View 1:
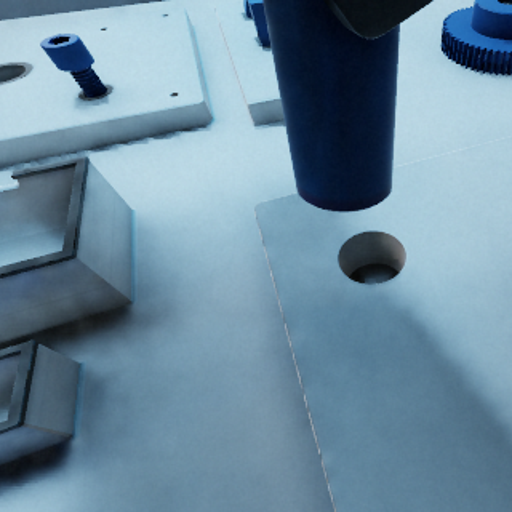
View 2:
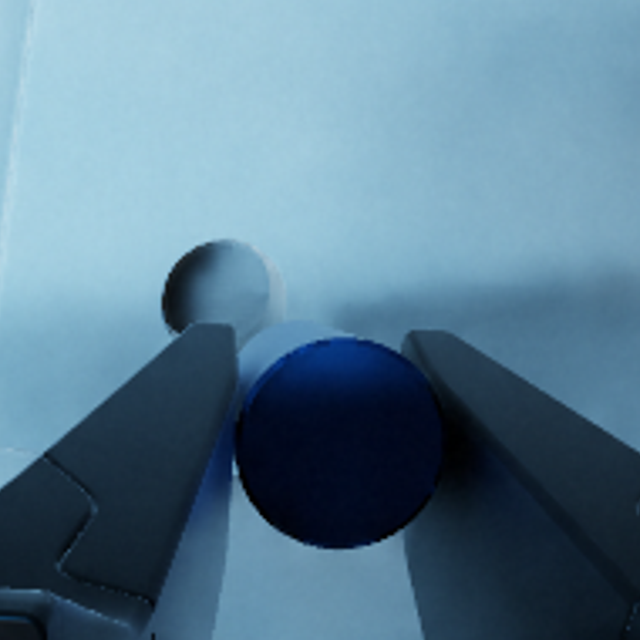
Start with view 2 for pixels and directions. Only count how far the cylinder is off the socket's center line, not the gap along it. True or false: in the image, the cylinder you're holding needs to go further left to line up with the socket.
True
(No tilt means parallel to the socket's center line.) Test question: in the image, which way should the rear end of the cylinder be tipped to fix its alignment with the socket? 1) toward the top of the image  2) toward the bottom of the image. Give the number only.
2
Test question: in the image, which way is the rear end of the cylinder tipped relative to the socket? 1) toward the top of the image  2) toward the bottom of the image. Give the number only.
1
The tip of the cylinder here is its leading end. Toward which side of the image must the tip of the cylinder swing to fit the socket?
Left
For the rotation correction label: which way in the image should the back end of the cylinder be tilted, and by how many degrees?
Right, 7°
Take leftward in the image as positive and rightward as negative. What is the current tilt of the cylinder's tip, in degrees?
-7°
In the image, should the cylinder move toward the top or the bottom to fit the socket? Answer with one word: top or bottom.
top
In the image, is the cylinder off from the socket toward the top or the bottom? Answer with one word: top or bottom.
bottom
